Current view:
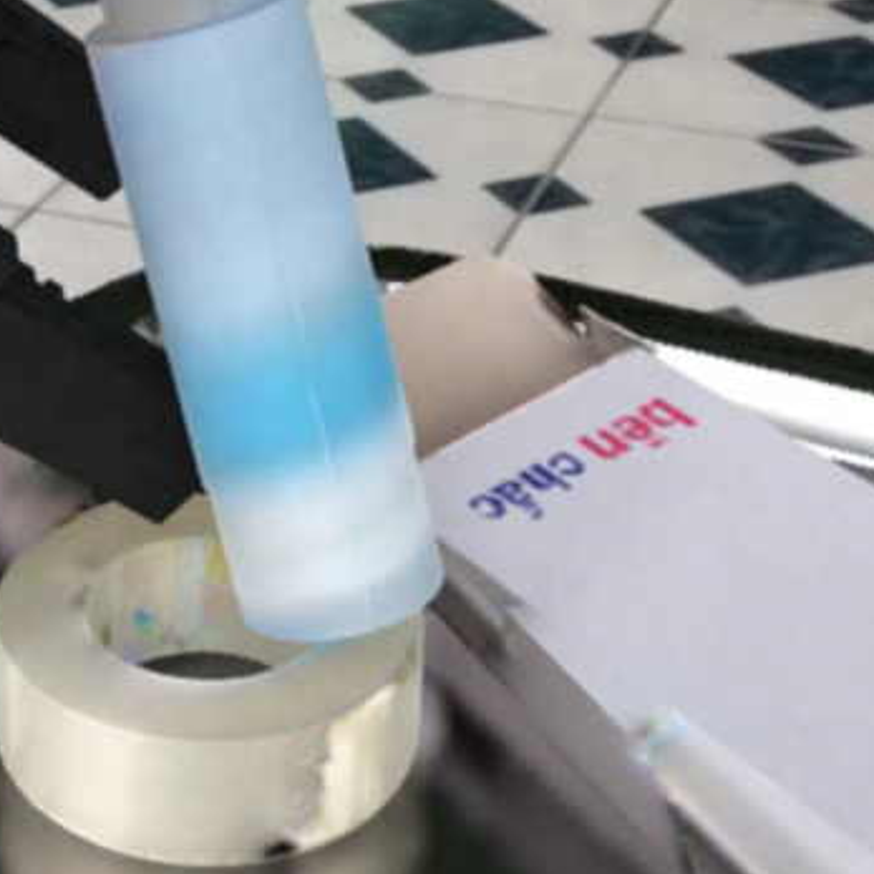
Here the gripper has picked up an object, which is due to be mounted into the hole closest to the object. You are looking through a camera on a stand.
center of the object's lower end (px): (341, 592)
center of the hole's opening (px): (205, 605)
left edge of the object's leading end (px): (240, 611)
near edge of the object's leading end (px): (338, 639)
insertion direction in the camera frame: [0.04, 0.90, 0.44]
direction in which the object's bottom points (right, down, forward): [0.28, 0.93, 0.25]
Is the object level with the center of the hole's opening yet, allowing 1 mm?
no
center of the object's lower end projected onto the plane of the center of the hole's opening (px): (337, 667)
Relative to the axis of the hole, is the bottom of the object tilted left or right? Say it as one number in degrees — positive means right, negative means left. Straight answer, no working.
15.4
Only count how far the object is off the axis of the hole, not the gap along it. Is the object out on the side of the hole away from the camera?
No
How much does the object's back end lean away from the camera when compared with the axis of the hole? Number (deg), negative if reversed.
8.5
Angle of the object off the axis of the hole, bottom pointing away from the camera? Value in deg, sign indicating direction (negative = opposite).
-8.5
